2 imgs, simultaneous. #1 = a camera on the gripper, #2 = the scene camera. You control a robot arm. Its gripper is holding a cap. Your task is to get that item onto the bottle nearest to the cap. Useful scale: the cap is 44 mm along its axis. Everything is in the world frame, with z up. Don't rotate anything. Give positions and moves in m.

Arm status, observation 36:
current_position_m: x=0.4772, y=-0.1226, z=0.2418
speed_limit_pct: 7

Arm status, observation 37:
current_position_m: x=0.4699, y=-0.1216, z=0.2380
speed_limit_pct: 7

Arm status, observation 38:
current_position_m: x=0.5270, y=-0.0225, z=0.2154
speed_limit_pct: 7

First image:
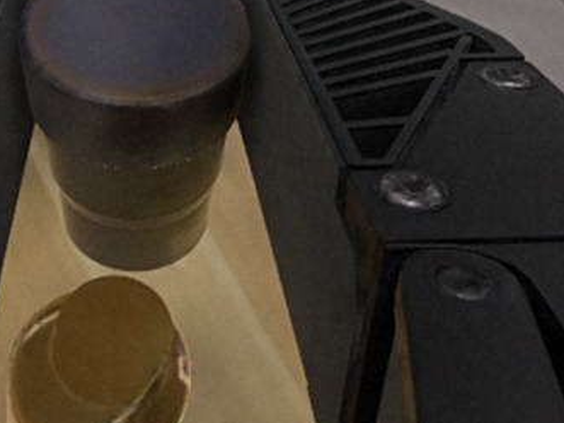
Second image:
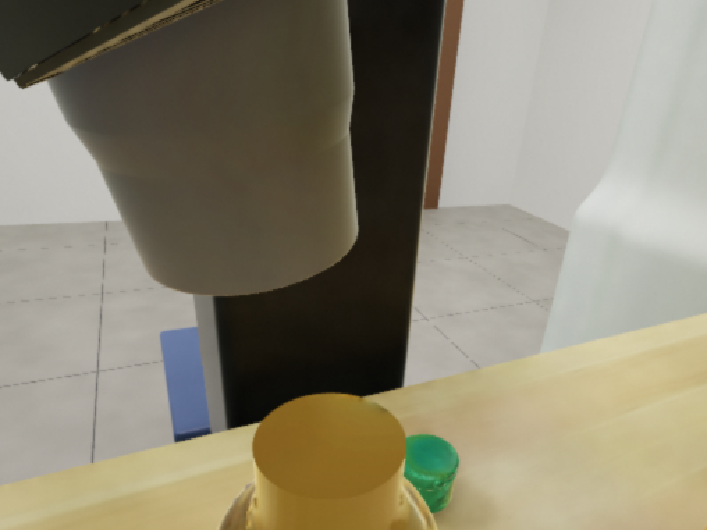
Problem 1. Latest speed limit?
7%

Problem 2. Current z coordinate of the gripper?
0.2154 m
